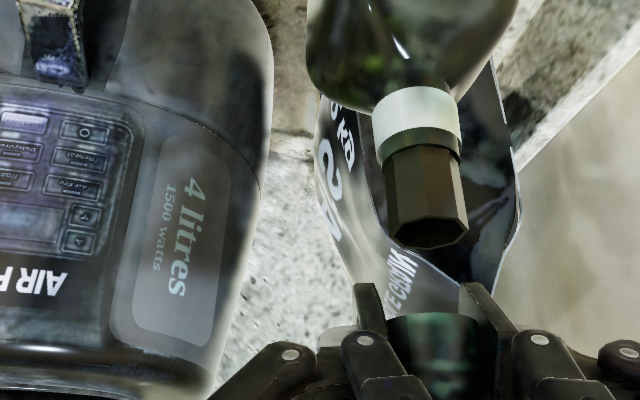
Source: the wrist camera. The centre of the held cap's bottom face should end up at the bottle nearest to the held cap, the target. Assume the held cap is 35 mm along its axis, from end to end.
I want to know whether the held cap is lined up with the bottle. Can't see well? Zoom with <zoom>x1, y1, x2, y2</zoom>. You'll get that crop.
<zoom>290, 120, 570, 400</zoom>
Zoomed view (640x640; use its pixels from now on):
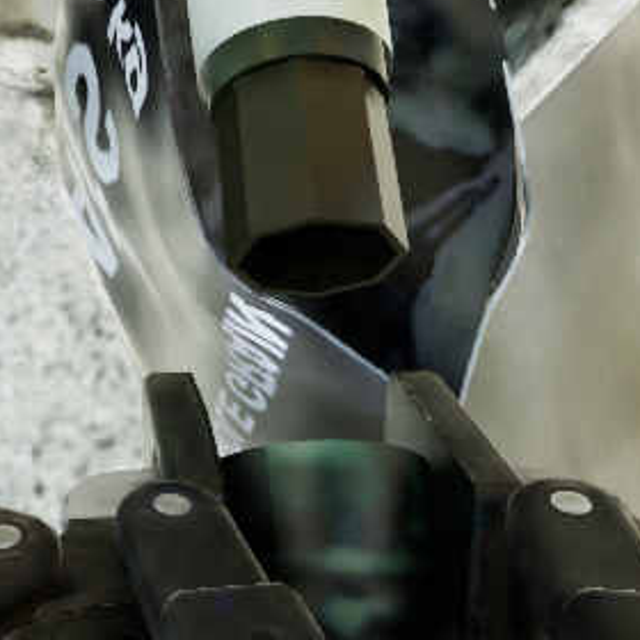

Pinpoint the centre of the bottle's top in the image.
(316,259)

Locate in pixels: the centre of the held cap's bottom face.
(311,475)

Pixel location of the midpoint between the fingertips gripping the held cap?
(286,433)

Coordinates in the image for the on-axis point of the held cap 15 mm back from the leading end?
(324,593)

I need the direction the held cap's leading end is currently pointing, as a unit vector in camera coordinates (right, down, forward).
[0.00, -0.86, 0.52]

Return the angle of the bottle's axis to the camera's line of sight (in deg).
64 degrees

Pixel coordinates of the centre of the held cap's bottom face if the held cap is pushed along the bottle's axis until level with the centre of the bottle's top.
(290,278)

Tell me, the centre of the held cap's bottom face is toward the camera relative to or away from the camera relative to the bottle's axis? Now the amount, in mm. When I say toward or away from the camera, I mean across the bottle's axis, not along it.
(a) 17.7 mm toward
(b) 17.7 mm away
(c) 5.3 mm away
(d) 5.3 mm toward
c

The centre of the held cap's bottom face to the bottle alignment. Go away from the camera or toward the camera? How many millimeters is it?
toward, 5.3 mm

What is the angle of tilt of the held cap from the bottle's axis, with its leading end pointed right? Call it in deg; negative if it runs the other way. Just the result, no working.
-1

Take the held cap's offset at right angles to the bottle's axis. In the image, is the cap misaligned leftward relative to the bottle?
Yes

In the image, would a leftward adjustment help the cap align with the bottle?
No
